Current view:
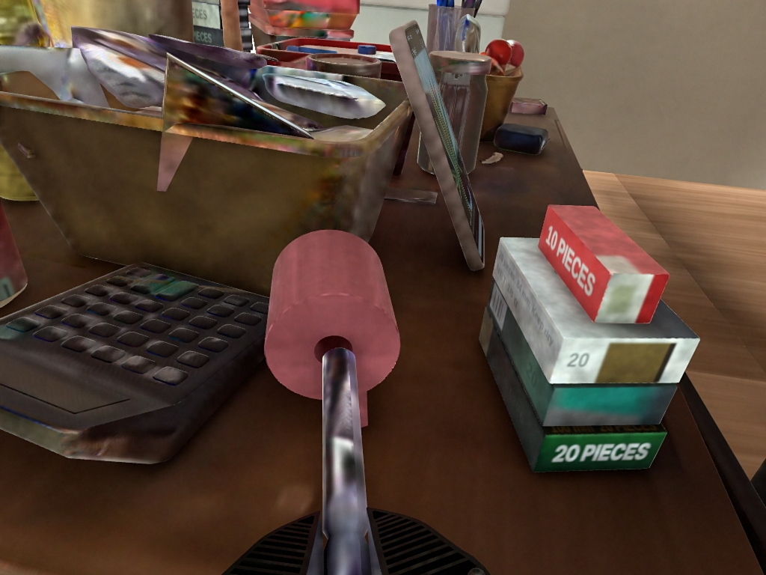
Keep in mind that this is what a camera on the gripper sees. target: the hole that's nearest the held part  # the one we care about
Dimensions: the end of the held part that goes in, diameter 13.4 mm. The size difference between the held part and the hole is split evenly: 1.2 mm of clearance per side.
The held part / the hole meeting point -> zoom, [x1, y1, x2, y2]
[270, 300, 450, 480]
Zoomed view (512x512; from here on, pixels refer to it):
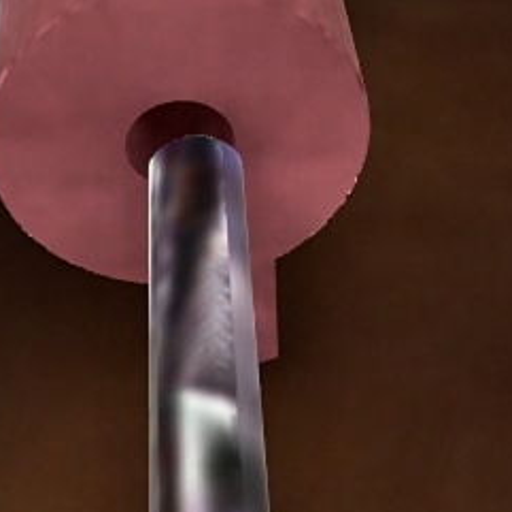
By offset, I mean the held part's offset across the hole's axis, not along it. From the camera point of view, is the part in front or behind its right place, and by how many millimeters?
In front, 1.8 mm
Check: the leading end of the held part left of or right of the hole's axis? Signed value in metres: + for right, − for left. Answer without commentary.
0.0020
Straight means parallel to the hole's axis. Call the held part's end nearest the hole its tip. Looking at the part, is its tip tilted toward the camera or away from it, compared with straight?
toward
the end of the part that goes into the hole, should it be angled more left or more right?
left
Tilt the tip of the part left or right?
Left
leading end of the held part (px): (195, 152)
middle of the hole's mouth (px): (180, 144)
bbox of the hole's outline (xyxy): [125, 100, 234, 186]
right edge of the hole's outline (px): (235, 139)
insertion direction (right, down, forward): [-0.12, -0.53, 0.84]
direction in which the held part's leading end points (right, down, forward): [-0.09, -0.69, 0.71]
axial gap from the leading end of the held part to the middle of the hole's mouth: 0.0044 m
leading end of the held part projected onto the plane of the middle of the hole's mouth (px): (193, 133)
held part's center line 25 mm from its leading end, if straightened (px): (205, 278)
